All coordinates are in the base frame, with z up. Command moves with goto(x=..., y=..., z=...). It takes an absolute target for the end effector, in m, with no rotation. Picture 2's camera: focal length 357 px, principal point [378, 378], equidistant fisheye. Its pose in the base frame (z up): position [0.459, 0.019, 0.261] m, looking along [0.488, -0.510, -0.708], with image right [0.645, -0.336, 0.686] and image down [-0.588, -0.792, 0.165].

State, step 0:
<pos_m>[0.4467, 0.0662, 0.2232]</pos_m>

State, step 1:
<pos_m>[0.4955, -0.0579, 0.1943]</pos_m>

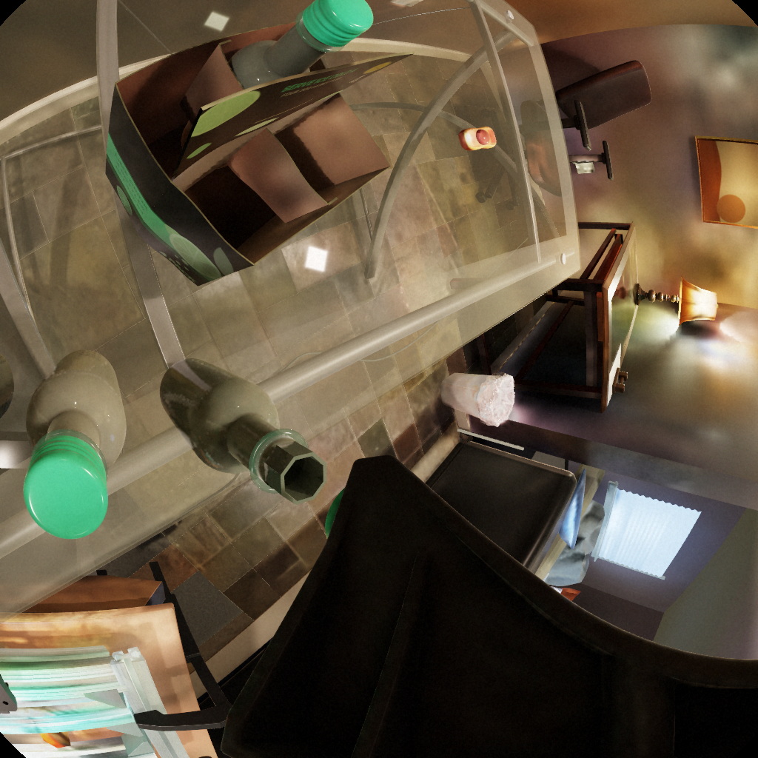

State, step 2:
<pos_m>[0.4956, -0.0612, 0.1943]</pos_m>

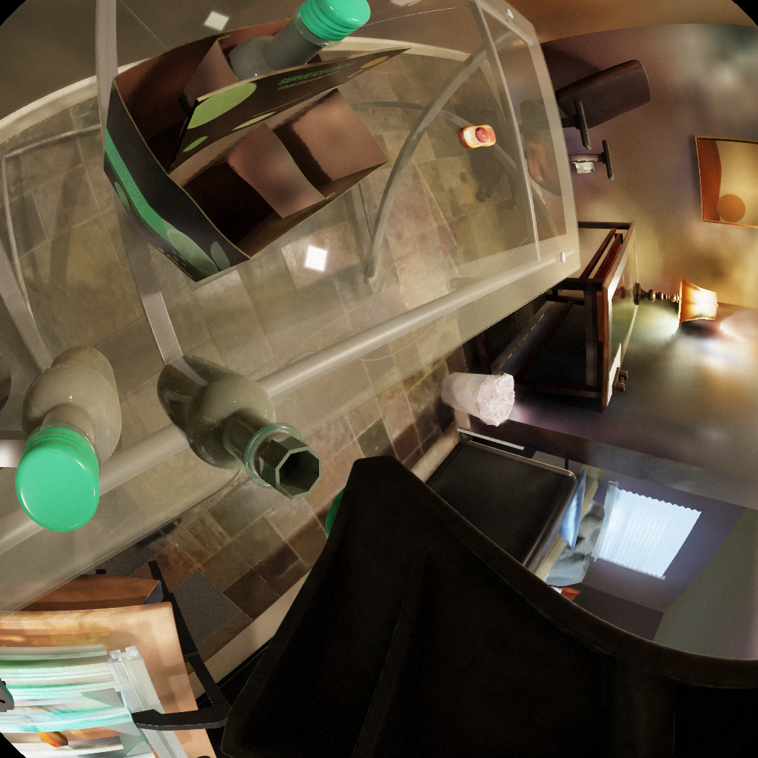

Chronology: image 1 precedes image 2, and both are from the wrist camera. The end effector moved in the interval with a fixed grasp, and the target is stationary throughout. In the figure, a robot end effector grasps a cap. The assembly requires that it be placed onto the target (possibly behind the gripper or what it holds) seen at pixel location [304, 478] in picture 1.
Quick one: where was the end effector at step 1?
[0.4955, -0.0579, 0.1943]
